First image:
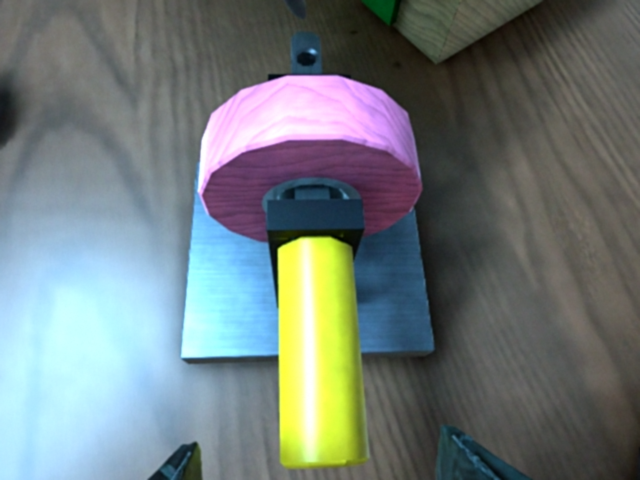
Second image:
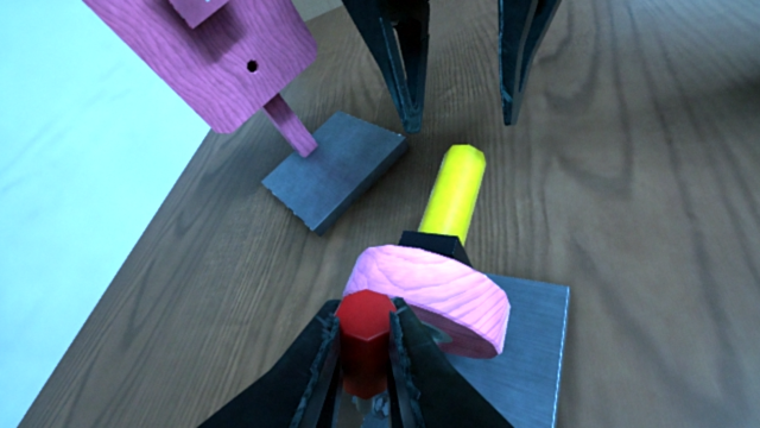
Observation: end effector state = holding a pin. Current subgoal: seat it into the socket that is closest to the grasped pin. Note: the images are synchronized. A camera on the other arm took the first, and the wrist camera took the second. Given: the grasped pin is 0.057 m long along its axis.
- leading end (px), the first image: (303, 16)
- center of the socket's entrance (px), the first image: (306, 57)
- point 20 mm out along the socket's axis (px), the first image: (307, 8)
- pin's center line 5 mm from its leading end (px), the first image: (298, 8)
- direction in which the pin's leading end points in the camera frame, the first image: [0.25, 0.00, 0.97]
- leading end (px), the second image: (364, 412)
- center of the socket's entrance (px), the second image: (381, 405)
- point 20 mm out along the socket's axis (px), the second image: (357, 395)
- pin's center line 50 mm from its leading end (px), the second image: (366, 328)
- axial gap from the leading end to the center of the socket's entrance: 13.9 mm
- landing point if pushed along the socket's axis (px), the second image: (380, 418)
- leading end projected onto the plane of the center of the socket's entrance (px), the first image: (302, 48)

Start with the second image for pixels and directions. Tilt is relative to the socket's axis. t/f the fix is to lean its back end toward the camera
false

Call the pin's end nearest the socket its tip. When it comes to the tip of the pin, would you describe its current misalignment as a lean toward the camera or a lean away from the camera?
Away

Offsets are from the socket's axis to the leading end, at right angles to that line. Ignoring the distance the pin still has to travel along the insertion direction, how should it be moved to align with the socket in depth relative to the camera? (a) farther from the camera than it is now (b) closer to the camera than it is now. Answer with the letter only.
a

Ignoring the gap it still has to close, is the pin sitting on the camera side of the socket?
Yes

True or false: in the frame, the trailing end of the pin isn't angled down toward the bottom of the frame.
True

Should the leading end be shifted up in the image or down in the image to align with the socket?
up

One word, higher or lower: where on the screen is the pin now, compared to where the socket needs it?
lower
